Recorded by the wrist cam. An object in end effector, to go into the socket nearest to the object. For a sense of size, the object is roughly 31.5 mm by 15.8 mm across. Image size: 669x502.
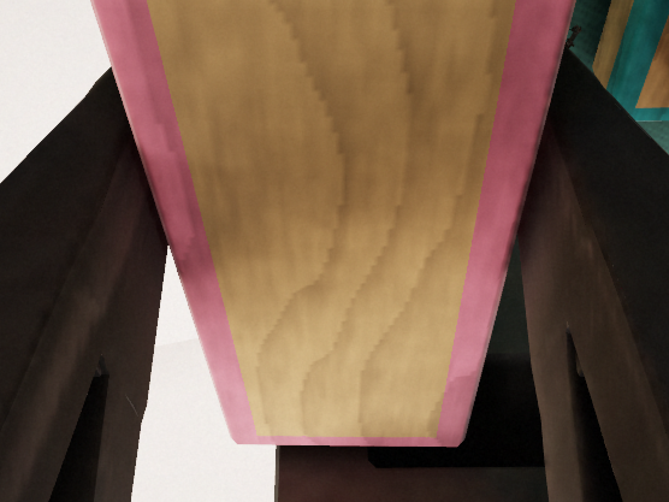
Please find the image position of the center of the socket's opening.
(484, 407)

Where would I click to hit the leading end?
(347, 395)

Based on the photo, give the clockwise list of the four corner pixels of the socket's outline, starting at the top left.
(364, 354), (592, 352), (617, 466), (368, 468)

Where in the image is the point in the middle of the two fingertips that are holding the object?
(340, 134)

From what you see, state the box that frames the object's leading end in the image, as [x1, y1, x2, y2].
[230, 345, 464, 449]

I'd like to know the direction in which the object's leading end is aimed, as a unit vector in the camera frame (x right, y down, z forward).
[0.05, 0.54, 0.84]

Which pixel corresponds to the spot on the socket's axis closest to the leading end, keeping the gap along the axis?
(489, 391)

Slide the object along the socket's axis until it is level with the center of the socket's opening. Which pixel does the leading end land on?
(347, 411)

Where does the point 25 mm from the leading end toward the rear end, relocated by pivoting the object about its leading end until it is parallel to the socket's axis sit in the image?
(347, 289)

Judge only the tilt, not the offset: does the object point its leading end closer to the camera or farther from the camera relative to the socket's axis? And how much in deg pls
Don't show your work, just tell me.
4° farther

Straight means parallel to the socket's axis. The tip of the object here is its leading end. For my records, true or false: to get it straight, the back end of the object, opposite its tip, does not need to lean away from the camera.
False

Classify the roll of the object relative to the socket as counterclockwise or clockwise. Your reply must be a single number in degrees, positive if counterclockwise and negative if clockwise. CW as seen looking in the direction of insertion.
-2

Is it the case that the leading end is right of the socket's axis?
No

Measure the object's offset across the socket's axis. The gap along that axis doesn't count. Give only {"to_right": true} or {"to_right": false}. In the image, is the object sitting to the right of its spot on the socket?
{"to_right": false}

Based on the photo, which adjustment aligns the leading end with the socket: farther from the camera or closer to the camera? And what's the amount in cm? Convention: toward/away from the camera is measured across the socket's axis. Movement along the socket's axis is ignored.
0.4 cm farther

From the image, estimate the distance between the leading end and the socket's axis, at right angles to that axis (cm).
2.0
